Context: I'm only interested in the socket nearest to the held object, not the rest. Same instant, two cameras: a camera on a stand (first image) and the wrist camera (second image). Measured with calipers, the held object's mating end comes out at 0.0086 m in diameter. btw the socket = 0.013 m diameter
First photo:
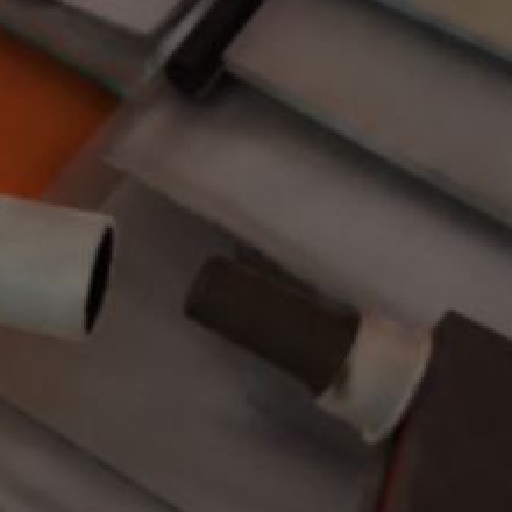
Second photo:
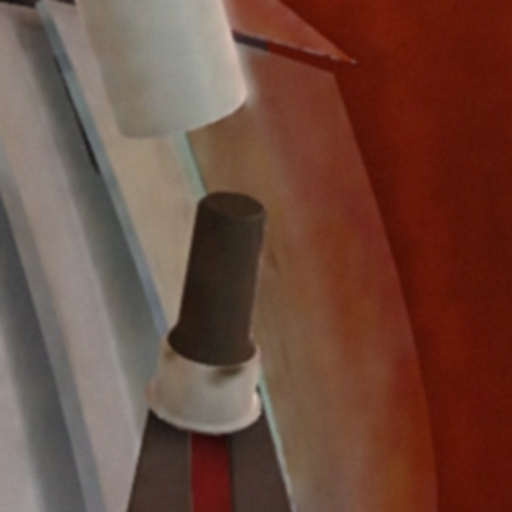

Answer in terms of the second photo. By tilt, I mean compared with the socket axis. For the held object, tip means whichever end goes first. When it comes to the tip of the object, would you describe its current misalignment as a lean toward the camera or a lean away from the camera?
Toward

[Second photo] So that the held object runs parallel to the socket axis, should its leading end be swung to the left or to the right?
left

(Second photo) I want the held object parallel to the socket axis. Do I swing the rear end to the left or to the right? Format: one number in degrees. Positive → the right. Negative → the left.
23

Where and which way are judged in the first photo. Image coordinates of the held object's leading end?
(197, 283)

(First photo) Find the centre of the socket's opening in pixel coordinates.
(99, 280)

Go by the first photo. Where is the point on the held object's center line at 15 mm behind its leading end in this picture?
(309, 341)

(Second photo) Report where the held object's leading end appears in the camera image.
(233, 203)

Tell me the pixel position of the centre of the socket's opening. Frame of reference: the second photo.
(182, 113)

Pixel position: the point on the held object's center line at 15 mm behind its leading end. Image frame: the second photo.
(216, 317)

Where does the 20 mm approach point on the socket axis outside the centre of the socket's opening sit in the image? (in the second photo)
(231, 273)

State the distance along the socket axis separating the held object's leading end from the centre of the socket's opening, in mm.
11.7

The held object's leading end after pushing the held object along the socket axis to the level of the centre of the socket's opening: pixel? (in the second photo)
(204, 106)

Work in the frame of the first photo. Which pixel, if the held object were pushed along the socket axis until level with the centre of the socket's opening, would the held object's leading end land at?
(100, 263)
